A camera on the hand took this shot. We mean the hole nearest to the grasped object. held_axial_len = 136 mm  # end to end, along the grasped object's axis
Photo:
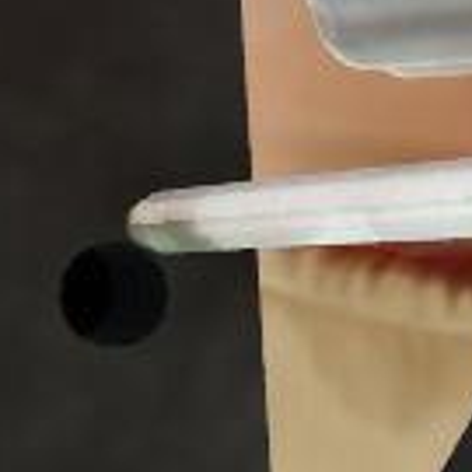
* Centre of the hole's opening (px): (114, 294)
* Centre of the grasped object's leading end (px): (141, 224)
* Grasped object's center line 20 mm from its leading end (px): (272, 213)

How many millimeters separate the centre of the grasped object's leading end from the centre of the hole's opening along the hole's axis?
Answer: Unclear when looking along the axis: about 0 to 15 mm. A look from the side would help.
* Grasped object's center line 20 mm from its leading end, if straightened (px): (206, 221)
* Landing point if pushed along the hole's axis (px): (138, 224)

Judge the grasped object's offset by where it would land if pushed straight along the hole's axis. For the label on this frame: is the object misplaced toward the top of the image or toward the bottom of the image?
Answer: Top

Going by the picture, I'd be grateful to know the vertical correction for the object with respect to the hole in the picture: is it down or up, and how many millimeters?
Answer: Down, 5.2 mm

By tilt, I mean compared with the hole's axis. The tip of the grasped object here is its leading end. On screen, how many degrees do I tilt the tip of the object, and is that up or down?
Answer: 1.7°, up

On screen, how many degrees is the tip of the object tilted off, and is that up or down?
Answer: 1.7°, down

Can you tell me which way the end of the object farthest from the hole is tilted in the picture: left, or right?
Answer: Right
